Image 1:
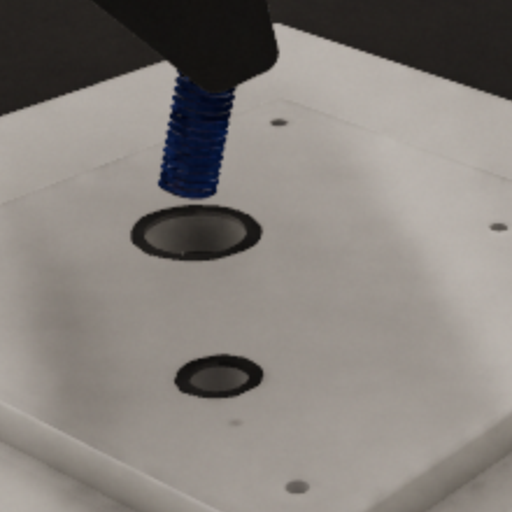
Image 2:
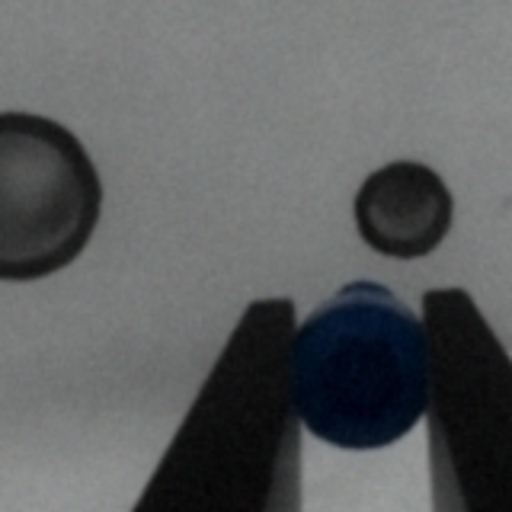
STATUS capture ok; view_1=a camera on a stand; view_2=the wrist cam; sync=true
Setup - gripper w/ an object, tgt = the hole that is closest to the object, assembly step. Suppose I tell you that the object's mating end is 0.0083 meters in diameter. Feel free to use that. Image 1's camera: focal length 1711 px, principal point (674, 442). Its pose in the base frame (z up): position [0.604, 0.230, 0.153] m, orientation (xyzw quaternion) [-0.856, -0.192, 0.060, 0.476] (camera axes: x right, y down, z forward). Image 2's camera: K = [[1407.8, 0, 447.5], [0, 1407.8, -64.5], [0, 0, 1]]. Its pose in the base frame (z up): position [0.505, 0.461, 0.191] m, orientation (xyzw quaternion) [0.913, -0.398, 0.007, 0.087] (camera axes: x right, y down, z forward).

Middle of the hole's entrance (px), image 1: (219, 376)
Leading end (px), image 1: (187, 188)
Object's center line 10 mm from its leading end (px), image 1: (199, 124)
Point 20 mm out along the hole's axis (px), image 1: (210, 257)
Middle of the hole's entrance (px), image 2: (403, 210)
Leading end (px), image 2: (363, 318)
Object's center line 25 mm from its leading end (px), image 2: (363, 366)
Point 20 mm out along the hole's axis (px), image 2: (412, 270)
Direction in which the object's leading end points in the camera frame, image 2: [-0.06, 0.09, 0.99]
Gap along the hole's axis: 2.82 cm
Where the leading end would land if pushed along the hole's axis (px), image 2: (358, 226)
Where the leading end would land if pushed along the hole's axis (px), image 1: (200, 358)
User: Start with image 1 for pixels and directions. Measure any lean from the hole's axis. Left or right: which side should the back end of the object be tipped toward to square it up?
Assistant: Left
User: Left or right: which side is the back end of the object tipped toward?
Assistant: Right
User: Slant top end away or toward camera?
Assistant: toward
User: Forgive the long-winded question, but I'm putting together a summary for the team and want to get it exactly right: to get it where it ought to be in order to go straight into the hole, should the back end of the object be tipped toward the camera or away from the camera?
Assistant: Toward
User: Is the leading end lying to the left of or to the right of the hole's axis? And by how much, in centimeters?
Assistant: Left, 0.25 cm
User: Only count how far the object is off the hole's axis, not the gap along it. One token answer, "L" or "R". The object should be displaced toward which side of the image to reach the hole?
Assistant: R
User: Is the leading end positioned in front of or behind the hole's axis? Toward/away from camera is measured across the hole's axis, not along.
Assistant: Behind
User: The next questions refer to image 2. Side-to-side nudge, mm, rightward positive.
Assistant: 6.0 mm
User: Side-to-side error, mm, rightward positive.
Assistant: -6.0 mm
